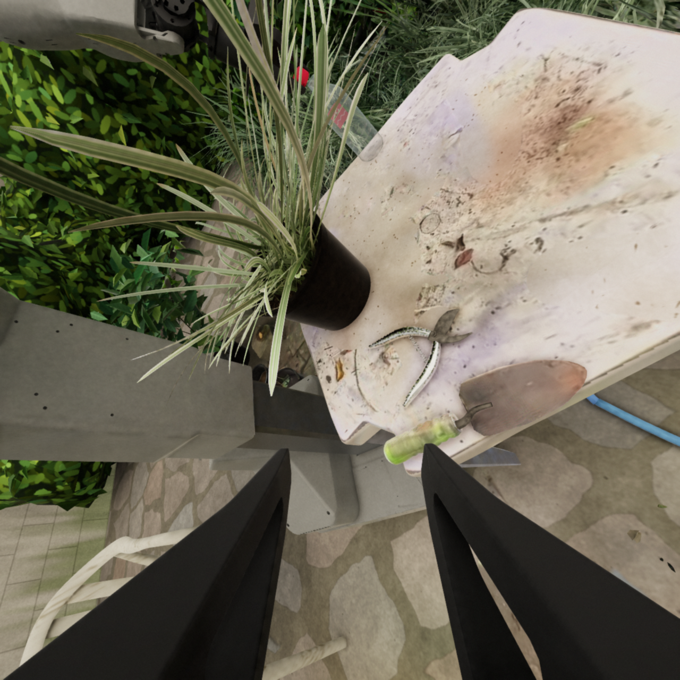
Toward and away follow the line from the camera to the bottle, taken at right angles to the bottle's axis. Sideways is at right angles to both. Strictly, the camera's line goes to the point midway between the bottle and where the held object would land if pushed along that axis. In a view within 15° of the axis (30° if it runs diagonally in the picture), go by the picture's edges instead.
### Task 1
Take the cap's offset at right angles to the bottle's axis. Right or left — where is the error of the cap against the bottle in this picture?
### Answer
Left

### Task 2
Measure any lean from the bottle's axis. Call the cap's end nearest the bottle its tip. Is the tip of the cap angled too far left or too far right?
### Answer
Too far right
